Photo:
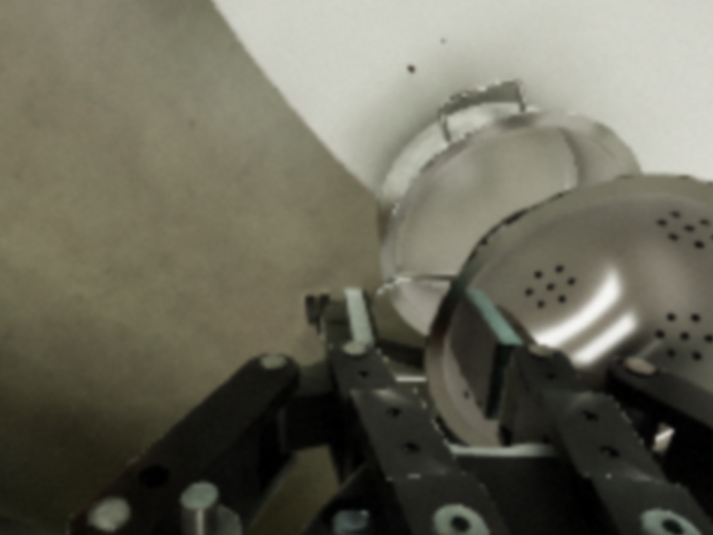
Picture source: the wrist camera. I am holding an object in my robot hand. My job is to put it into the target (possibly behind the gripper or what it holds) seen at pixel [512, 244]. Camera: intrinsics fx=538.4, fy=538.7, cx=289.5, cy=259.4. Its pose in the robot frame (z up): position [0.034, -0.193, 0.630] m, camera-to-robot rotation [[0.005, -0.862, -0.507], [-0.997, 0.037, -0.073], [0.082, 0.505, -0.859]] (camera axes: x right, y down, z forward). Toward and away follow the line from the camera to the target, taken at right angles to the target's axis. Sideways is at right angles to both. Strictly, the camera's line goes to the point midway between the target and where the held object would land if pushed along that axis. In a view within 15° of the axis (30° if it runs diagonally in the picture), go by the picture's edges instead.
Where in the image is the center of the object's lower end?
(541, 277)
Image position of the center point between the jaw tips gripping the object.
(406, 318)
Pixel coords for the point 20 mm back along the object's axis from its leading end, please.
(568, 306)
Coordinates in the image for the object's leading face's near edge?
(494, 224)
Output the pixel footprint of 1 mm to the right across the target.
2.8
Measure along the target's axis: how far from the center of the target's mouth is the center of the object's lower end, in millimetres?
18.4 mm
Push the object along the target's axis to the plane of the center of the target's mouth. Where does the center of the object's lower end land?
(518, 251)
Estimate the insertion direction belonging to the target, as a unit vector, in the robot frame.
[0.00, 0.00, -1.00]
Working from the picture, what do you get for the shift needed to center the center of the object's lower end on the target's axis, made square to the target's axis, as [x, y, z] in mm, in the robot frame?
[3.0, 2.8, 0.0]
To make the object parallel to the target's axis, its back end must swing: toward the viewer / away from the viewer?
away
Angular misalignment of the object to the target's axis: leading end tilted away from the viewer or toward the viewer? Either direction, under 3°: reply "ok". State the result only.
away
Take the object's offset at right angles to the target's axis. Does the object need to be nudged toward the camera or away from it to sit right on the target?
Toward it
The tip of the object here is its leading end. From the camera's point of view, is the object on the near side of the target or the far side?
The far side.
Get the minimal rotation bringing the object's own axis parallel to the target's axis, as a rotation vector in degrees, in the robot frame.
[4, -4, 0]
